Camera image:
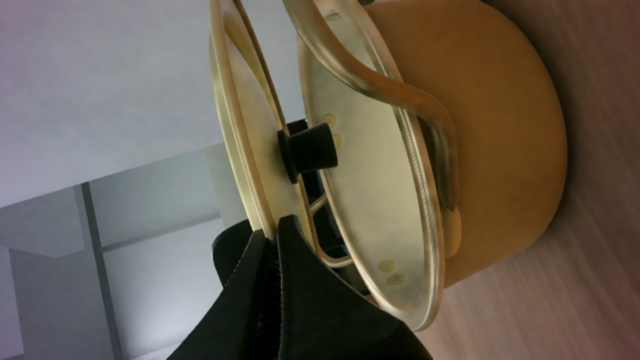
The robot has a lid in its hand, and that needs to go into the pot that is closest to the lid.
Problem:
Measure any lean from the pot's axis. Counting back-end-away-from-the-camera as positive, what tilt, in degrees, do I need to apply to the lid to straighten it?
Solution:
-11 degrees
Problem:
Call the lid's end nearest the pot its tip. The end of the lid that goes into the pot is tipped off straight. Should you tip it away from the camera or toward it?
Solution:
away
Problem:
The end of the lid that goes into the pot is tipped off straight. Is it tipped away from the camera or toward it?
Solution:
toward
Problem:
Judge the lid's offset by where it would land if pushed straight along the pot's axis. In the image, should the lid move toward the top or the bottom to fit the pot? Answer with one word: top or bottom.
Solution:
bottom
